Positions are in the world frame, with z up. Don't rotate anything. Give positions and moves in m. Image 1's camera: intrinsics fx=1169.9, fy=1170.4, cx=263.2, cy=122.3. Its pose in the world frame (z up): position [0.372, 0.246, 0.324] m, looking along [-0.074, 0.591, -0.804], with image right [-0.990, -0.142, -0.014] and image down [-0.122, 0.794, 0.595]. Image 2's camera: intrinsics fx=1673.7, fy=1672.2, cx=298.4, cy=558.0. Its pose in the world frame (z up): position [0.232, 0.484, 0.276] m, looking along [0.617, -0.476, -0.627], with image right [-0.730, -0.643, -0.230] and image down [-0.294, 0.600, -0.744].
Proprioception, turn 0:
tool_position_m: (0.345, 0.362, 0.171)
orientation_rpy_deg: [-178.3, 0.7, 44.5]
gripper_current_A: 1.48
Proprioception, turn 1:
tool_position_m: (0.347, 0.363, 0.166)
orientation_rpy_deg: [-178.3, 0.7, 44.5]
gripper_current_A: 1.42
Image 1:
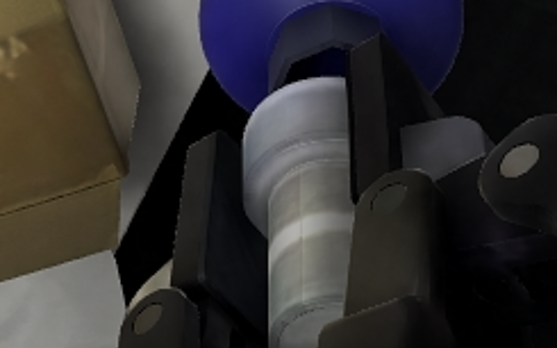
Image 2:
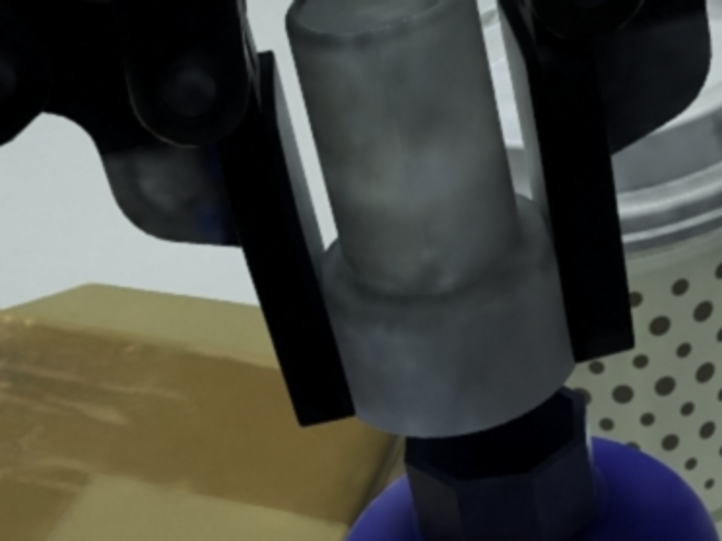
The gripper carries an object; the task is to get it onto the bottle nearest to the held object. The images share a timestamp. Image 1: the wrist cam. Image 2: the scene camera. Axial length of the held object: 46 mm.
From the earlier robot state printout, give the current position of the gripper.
(0.347, 0.363, 0.166)
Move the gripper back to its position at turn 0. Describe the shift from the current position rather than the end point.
(-0.002, -0.001, 0.005)
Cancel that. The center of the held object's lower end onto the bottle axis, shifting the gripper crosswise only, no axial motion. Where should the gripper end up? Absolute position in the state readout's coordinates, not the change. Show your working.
Now at (0.347, 0.363, 0.166)
Move by (-0.001, -0.002, 0.000)
x: 0.347 - 0.001 = 0.346
y: 0.363 - 0.002 = 0.361
z: 0.166 + 0.000 = 0.166
Final answer: (0.346, 0.361, 0.166)
